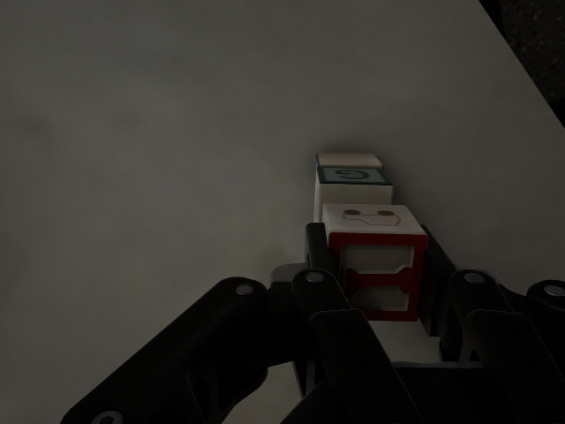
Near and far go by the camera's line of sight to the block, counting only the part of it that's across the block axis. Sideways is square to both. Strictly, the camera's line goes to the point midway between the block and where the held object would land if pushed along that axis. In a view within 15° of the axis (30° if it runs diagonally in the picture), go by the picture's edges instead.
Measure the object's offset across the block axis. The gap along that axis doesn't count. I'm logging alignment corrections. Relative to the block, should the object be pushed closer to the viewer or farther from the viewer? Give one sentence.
It should be pushed closer to the viewer.
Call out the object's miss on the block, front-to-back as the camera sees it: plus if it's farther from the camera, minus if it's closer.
+1.7 mm
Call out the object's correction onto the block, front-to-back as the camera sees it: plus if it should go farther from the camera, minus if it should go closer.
-1.7 mm
